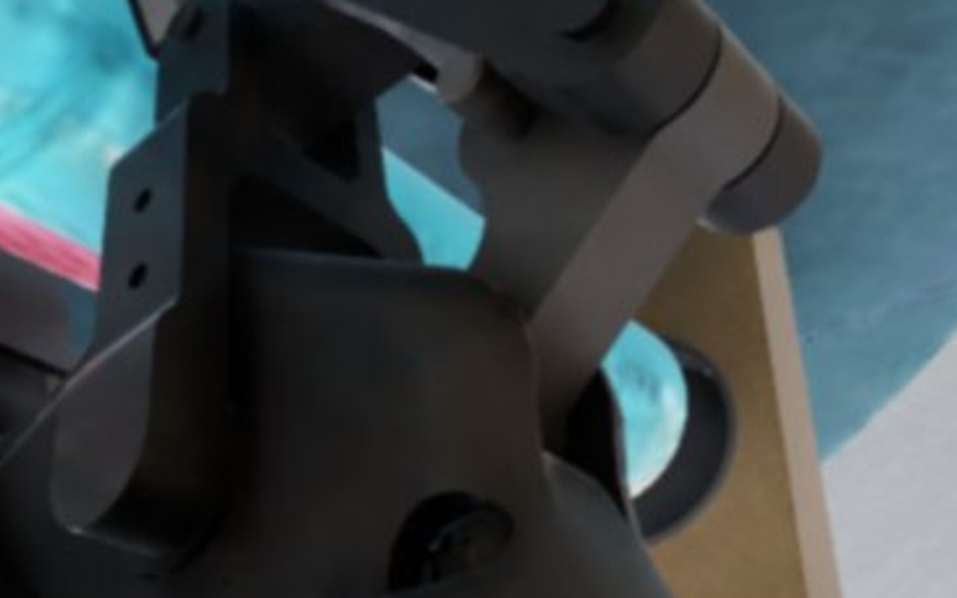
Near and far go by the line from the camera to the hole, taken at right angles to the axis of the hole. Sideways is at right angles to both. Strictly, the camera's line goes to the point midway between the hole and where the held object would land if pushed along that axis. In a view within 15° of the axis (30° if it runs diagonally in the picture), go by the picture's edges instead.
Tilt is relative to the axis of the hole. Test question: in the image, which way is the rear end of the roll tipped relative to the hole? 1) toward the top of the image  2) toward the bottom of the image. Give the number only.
2
